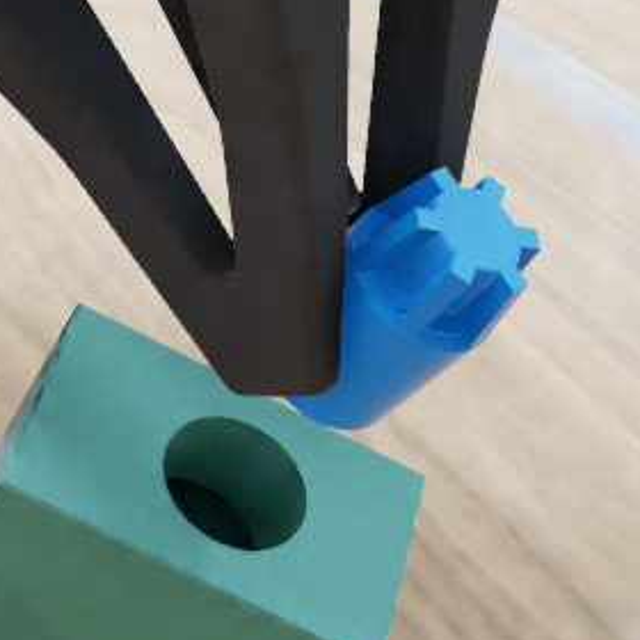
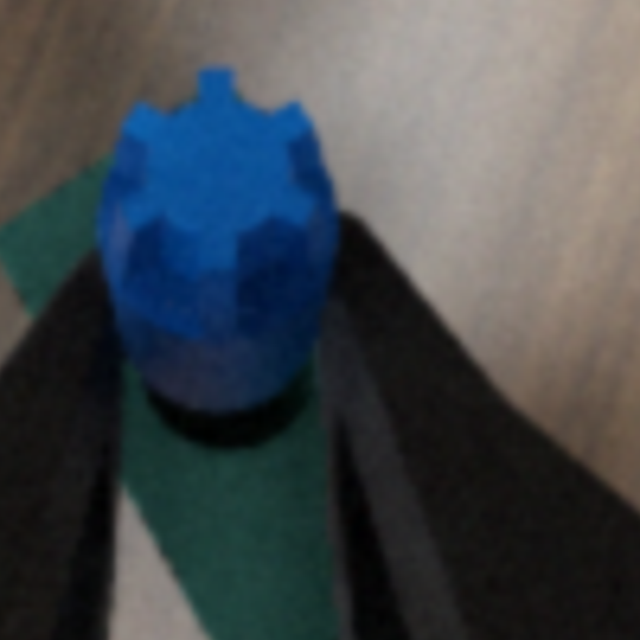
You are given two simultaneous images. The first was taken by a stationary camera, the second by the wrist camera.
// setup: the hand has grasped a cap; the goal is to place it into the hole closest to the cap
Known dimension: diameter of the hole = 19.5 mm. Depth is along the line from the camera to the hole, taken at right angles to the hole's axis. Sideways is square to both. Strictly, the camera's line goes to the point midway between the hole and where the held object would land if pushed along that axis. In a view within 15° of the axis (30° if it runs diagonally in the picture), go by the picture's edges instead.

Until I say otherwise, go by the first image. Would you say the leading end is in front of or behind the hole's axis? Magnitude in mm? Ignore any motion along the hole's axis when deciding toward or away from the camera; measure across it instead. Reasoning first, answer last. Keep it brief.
Leading end at (328, 361), hole at (235, 482)
Gap along the axis ≈ 25.2 mm
Pushed straight in, it lands at (236, 477)
Its miss has a component of 4.5 px away from the viewer
Scale that way ≈ 6.04 px/mm
Offset = 4.5 / 6.04 = 0.7 mm
=> 0.7 mm behind
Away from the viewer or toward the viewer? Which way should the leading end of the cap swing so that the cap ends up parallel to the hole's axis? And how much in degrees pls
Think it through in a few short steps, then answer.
If it were straight, the cap would be seen about 46° from end-on
It's seen about 44° from end-on
Its rear end leans 46 - 44 = 2° toward the viewer, so its leading end points away from the viewer
=> 2° toward
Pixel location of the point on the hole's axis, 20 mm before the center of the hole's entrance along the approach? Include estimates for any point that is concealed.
(306, 392)
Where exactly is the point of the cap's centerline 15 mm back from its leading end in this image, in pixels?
(402, 295)
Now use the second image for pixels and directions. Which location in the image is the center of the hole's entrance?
(228, 343)
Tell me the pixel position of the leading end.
(219, 301)
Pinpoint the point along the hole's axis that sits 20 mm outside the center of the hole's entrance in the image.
(227, 306)
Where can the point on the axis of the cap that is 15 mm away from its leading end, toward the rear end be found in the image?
(218, 236)
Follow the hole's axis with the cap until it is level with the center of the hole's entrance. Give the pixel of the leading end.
(222, 349)
